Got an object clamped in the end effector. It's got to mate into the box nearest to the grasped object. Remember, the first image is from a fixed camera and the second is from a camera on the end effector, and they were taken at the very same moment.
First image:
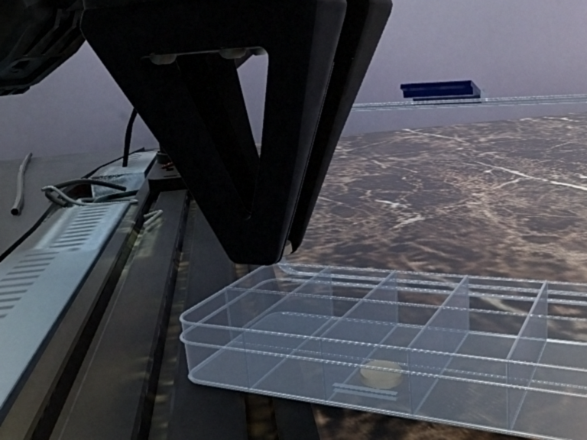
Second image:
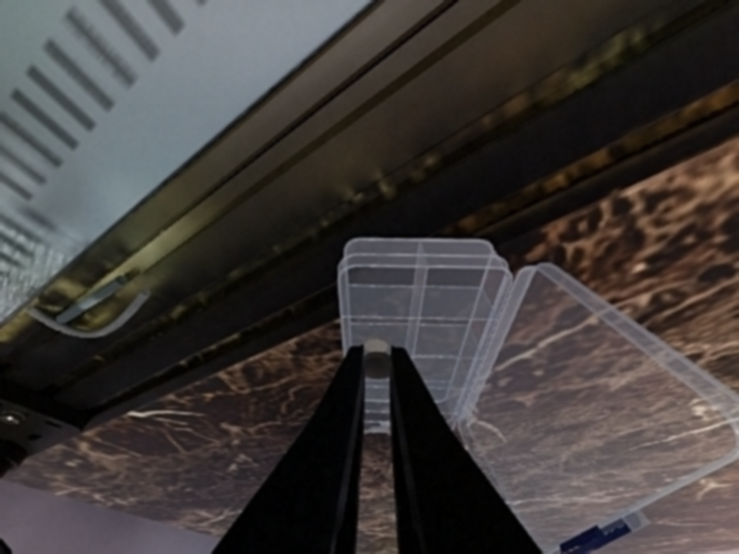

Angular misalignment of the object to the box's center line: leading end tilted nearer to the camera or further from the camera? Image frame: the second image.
further

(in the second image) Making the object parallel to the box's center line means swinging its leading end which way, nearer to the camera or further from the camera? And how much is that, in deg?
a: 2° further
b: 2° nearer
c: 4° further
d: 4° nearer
d

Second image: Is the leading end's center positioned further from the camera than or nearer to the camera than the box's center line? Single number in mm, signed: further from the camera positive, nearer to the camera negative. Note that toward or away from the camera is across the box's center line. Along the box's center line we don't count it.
-8.4

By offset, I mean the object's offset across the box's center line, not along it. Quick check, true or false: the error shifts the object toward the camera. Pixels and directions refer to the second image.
True
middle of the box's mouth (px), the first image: x=304, y=313
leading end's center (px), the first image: x=272, y=257
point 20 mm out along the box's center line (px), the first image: x=298, y=249
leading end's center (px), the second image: x=377, y=360
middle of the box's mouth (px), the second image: x=379, y=338
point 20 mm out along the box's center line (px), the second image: x=379, y=380
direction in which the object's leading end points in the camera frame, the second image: [0.04, -0.55, 0.83]
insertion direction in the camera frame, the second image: [0.02, -0.61, 0.79]
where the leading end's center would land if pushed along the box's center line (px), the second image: x=377, y=324
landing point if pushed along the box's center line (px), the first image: x=278, y=312

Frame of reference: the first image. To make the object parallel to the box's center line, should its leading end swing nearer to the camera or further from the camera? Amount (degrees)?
further, 1°

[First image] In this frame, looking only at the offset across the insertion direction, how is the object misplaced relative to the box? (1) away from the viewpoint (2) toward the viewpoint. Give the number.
1
